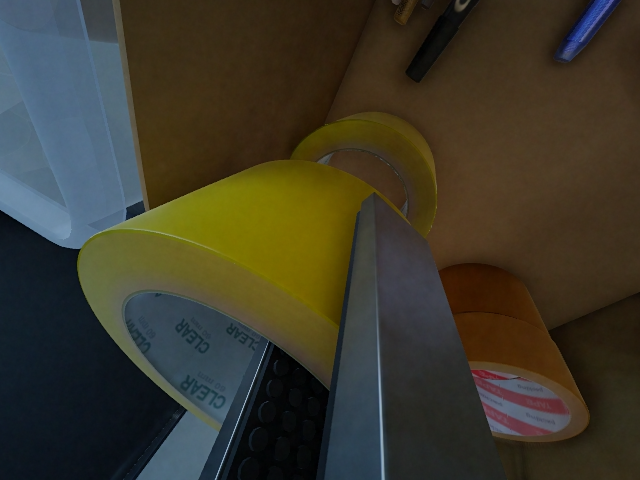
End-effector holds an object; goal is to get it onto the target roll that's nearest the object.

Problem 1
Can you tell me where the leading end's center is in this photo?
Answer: (306, 275)
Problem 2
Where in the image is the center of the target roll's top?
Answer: (350, 206)
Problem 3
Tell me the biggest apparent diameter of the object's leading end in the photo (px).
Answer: 236
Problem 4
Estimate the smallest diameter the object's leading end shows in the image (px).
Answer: 170
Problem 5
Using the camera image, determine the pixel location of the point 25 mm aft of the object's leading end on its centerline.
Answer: (284, 311)
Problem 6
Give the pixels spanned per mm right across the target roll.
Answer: 1.3
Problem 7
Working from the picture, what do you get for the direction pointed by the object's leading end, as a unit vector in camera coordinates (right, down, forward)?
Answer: [0.35, -0.50, 0.79]
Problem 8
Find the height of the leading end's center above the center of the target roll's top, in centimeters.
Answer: 8.0
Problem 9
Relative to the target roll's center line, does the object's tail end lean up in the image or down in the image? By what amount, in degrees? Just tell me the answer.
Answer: 1° up
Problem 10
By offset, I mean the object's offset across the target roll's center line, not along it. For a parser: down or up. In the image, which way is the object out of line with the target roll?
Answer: down
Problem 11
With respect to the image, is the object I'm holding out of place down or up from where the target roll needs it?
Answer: down
